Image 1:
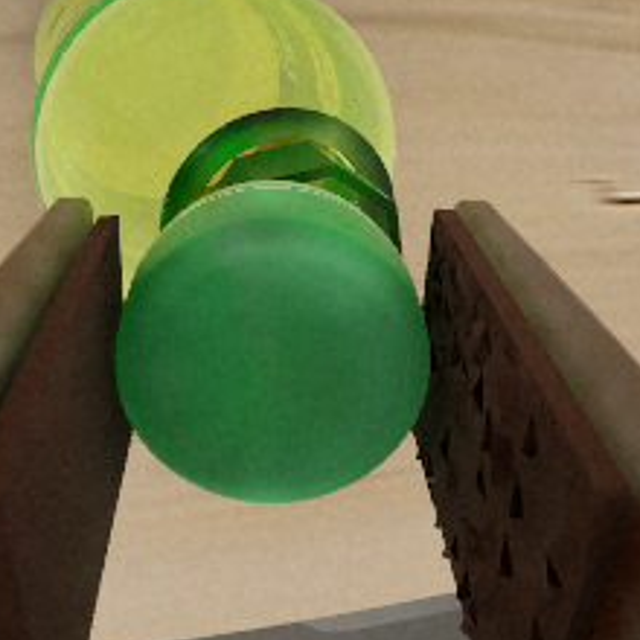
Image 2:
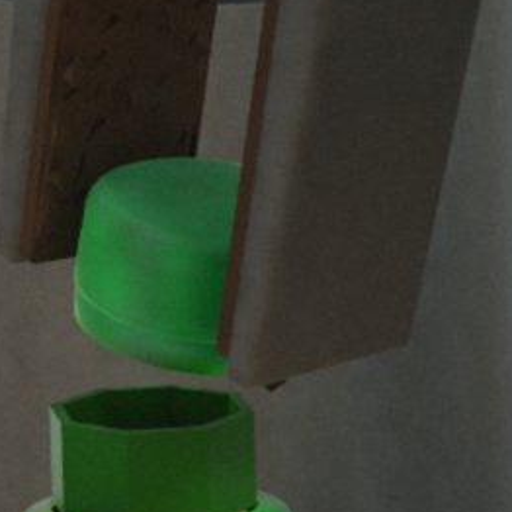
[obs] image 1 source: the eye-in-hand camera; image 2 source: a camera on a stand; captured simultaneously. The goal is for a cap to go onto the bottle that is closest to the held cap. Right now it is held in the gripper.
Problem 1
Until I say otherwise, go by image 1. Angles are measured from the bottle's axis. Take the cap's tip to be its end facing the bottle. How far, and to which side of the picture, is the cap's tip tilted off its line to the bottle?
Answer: 14° to the right

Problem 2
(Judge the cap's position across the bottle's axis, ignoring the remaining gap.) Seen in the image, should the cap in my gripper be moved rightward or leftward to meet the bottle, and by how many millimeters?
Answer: Rightward, 7.7 mm

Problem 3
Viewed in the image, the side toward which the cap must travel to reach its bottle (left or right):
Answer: Right

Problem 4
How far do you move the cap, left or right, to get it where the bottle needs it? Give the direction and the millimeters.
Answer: 7.7 mm right

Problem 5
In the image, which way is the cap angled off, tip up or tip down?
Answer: Tip down

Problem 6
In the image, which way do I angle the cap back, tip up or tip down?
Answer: Tip up
